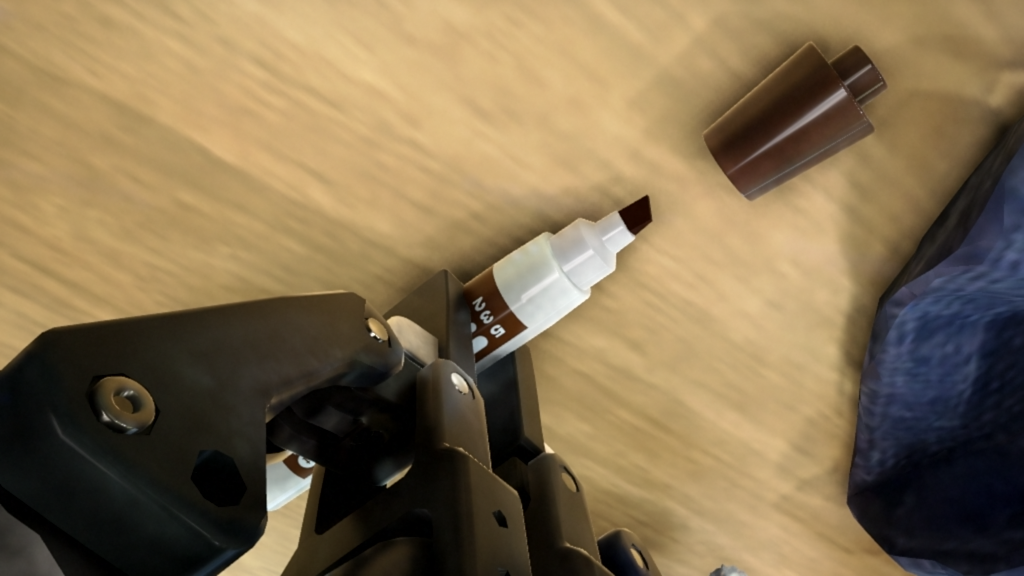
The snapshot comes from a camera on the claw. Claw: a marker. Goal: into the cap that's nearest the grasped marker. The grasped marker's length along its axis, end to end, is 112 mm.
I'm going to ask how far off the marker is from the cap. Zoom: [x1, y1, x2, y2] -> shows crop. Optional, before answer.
[520, 60, 790, 330]
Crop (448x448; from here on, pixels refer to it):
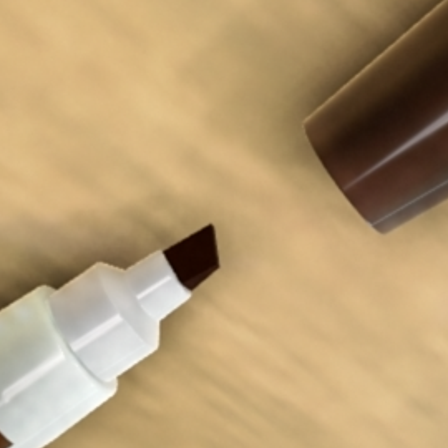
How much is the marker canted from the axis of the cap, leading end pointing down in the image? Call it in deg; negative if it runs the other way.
1
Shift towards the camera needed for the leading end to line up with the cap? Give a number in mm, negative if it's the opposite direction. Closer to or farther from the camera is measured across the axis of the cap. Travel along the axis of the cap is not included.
2
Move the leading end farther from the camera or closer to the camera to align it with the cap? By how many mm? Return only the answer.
Closer, 2 mm
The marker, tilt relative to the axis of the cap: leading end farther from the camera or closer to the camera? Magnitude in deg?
Farther, 6°
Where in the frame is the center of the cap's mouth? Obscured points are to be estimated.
(343, 178)
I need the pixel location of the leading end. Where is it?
(220, 236)
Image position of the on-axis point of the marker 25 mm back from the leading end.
(48, 354)
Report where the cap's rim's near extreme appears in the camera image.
(336, 184)
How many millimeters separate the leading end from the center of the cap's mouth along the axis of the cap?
15 mm
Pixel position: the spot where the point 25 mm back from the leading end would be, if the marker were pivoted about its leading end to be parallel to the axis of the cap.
(56, 353)
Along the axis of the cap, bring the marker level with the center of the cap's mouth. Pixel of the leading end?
(331, 157)
